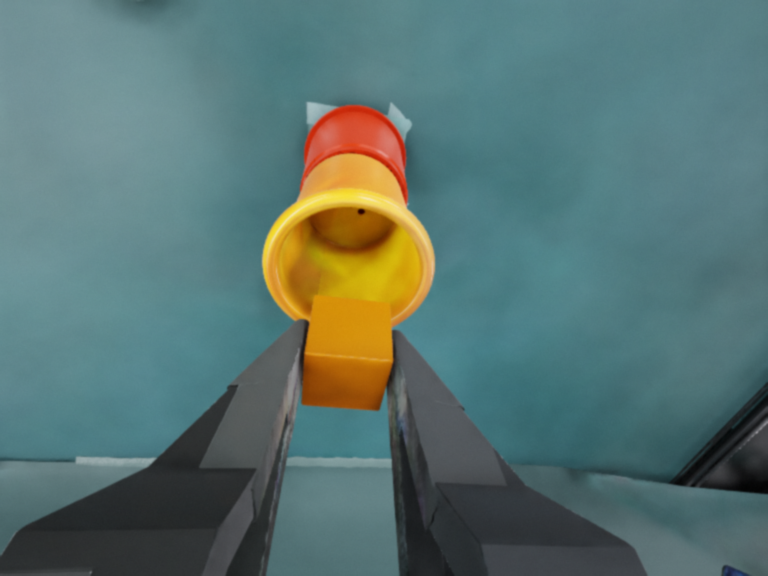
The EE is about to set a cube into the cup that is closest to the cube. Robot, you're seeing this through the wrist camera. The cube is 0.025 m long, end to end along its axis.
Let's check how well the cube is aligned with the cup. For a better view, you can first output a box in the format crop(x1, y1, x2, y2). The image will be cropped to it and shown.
crop(230, 90, 570, 430)
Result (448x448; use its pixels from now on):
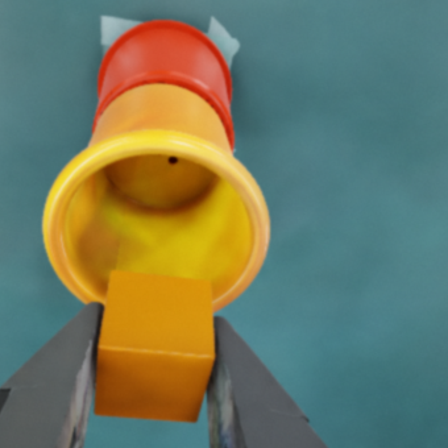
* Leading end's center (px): (156, 309)
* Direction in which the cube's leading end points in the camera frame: [-0.02, -0.64, 0.77]
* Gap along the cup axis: 11.0 mm
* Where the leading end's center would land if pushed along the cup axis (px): (157, 283)
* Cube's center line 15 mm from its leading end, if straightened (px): (154, 350)
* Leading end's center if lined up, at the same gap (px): (156, 269)

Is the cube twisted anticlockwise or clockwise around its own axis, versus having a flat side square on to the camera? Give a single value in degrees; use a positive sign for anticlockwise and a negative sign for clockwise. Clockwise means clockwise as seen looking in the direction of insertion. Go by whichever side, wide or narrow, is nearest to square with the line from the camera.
-4

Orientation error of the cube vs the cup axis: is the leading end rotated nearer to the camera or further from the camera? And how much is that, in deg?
5° nearer

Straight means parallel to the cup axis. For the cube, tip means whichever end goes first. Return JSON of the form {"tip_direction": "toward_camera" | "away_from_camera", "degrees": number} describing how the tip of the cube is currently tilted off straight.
{"tip_direction": "toward_camera", "degrees": 5}

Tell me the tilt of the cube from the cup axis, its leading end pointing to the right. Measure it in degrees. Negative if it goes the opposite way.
1

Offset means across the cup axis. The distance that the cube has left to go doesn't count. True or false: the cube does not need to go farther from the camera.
True
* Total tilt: 5°
